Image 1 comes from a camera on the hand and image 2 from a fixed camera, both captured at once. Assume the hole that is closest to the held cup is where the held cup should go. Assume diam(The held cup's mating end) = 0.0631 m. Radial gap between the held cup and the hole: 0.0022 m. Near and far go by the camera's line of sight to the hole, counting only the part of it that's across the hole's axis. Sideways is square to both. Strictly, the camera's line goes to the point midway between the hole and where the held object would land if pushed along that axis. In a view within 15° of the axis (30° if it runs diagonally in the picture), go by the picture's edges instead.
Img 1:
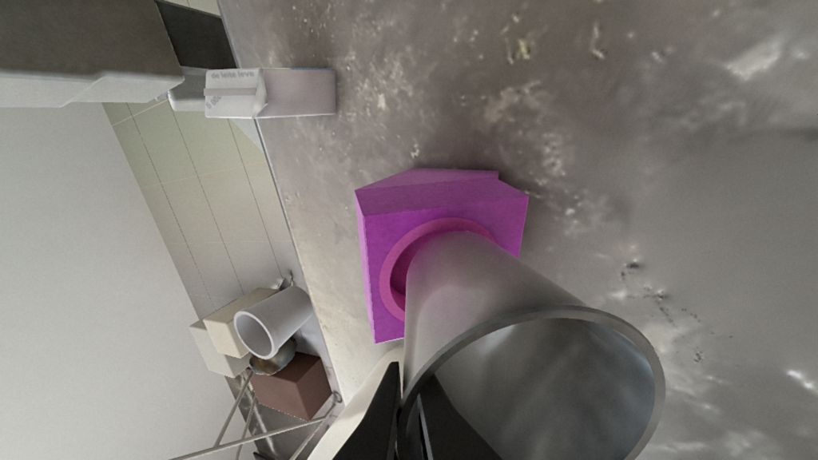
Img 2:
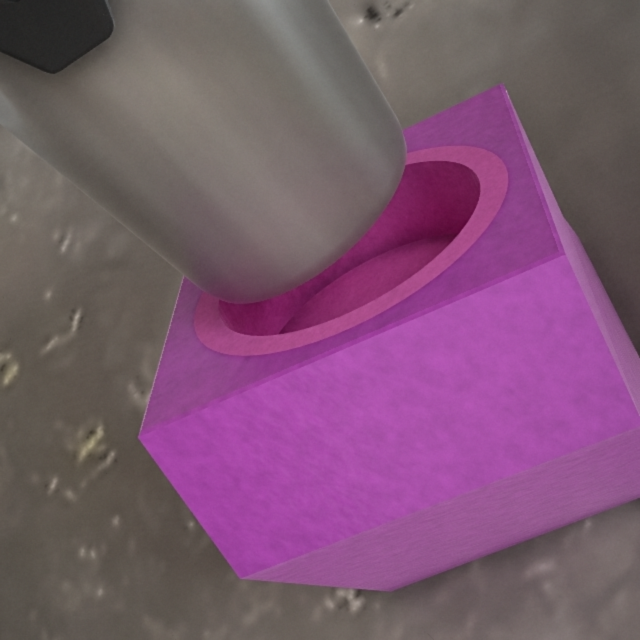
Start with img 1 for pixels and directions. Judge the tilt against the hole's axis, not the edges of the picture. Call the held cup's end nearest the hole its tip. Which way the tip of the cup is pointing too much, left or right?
It points too much to the right.

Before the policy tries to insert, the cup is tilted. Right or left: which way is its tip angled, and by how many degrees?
Right, 5 degrees

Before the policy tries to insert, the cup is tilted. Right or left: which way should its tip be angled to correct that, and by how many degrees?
Left, 5 degrees

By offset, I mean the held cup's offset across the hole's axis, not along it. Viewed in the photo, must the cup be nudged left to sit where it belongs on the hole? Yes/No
Yes

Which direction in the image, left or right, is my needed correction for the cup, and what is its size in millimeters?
Left, 7.0 mm

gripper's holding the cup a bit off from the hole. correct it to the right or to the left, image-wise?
to the left

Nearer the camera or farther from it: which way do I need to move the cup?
Farther from it.

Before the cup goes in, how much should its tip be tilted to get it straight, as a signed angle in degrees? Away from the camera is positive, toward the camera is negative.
-12°

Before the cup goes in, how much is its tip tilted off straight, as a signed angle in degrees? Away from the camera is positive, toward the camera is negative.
+12°
